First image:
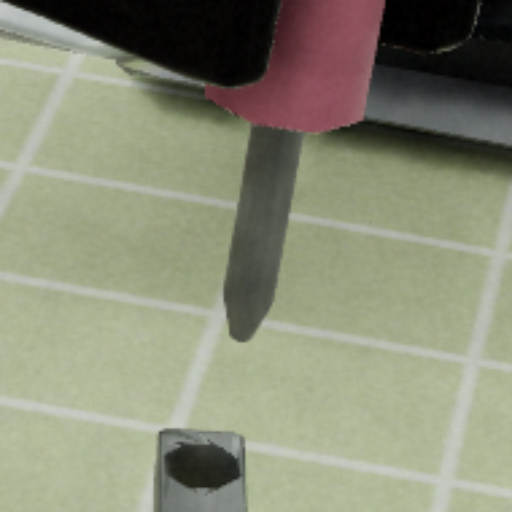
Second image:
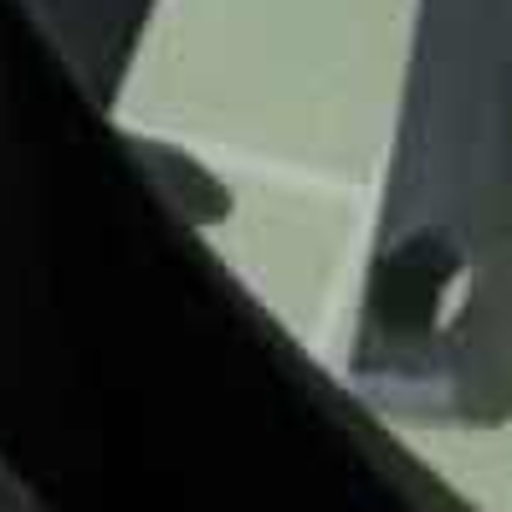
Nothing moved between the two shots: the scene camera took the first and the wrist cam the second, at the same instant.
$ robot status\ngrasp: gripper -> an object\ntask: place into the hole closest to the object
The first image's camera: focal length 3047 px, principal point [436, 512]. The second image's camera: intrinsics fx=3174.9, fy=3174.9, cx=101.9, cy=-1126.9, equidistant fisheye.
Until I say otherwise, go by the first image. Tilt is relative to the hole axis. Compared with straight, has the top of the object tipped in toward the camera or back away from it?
It has tipped 5.5 degrees back away from the camera.

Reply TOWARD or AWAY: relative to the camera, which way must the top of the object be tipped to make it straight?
TOWARD

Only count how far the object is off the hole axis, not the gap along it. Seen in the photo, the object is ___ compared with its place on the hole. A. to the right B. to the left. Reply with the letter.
A

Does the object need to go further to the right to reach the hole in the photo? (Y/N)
N

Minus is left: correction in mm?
-2.5 mm

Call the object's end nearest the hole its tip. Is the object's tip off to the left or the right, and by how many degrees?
The left, 3.5°

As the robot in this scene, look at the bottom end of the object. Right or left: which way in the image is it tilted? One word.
left
